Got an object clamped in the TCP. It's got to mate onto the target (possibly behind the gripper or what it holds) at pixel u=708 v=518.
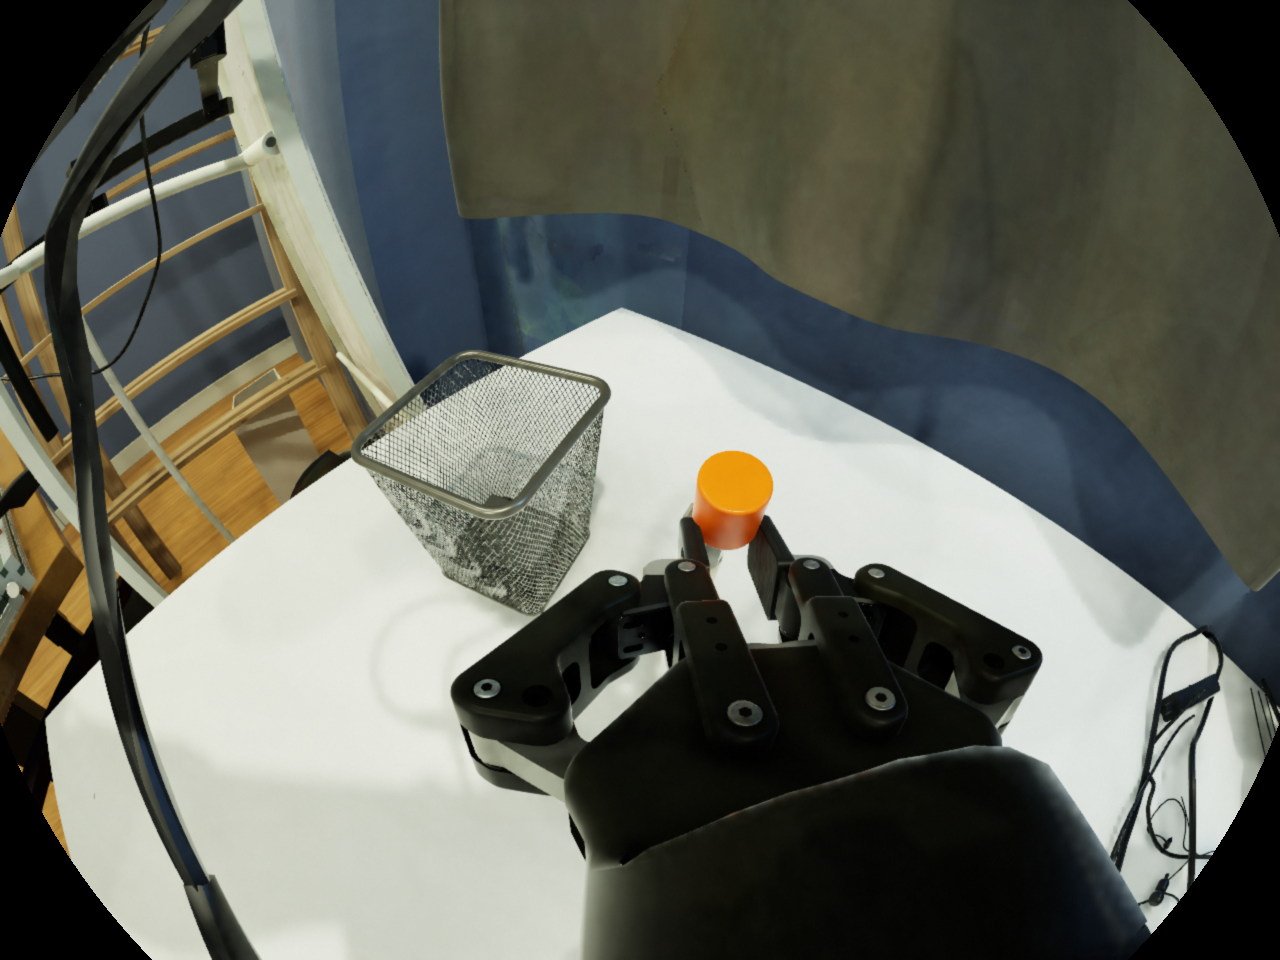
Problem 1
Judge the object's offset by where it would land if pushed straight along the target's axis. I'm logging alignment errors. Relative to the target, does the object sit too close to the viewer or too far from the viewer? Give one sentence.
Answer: It sits too close to the viewer.
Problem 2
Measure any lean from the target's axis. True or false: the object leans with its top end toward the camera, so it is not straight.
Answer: True
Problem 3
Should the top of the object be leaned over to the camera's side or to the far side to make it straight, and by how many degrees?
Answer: To the far side, 11 degrees.
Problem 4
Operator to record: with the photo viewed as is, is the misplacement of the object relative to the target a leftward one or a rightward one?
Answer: Rightward
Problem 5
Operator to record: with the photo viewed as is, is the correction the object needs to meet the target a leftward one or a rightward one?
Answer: Leftward
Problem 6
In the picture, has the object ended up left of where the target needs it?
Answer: No
